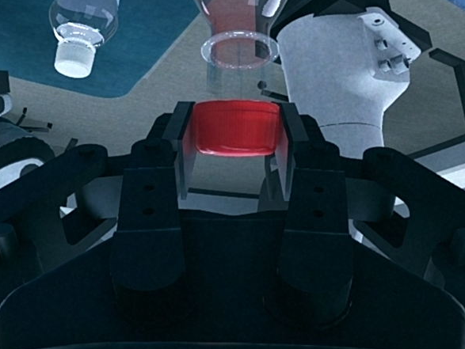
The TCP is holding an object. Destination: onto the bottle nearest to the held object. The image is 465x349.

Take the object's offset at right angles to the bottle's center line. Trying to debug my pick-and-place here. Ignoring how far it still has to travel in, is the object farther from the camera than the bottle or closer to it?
Closer

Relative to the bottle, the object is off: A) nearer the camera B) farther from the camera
A

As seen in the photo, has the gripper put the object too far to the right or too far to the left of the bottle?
It has put it too far to the left.

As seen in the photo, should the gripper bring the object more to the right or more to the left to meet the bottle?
It should bring it more to the right.

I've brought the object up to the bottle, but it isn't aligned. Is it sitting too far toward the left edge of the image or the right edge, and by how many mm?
The left edge, 2 mm

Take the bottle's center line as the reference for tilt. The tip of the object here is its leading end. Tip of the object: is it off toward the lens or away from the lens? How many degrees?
Toward the lens, 13°

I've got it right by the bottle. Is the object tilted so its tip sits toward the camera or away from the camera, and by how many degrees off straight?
Tip toward the camera, 13°
